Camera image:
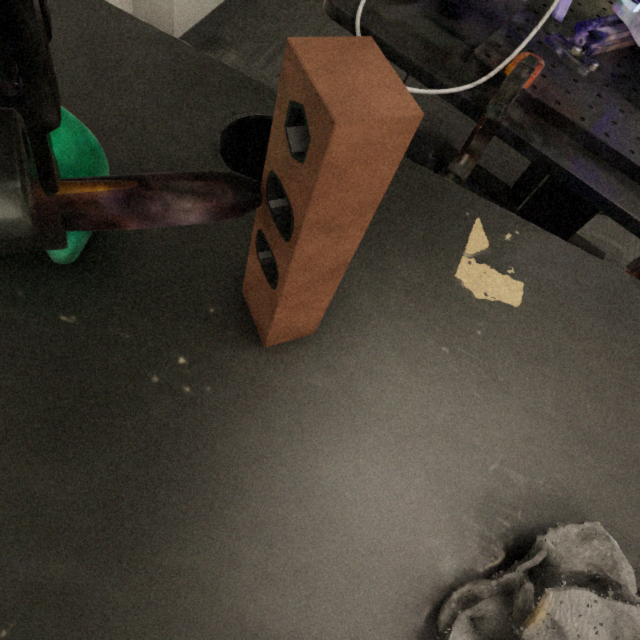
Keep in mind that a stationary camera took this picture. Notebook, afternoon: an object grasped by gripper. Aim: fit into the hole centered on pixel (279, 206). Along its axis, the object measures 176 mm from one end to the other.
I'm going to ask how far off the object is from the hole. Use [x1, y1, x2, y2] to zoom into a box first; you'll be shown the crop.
[30, 80, 330, 380]
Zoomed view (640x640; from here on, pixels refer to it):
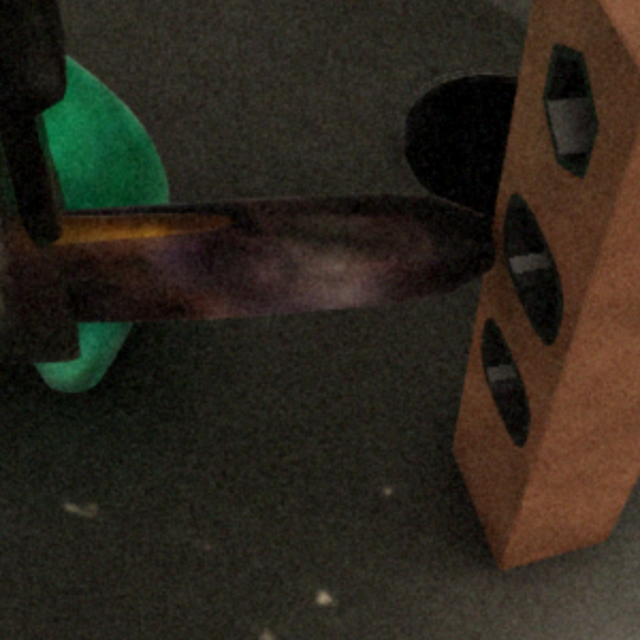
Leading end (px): (488, 242)
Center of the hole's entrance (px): (531, 270)
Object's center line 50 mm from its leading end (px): (223, 252)
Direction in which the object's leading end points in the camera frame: [0.92, -0.14, 0.36]
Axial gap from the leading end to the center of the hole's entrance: 2.3 mm
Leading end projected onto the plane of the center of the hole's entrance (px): (498, 241)
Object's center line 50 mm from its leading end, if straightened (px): (229, 280)
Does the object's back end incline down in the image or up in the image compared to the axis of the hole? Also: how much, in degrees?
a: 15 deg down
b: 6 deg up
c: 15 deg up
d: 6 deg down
b
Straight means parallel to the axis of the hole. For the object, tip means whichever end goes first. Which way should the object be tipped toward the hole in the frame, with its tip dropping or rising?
rising
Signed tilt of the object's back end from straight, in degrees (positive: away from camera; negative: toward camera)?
+3°
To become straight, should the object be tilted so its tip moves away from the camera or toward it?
It should be tilted so its tip moves away from the camera.
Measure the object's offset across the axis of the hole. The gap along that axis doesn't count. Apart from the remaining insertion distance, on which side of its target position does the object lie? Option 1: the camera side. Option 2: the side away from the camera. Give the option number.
2
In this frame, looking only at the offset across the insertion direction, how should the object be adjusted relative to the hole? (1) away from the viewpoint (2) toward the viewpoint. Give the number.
2
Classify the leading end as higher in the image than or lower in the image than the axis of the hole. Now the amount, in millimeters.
Higher, 6.4 mm
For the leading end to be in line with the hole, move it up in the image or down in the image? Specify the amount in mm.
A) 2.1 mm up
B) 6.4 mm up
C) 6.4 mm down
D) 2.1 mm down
C
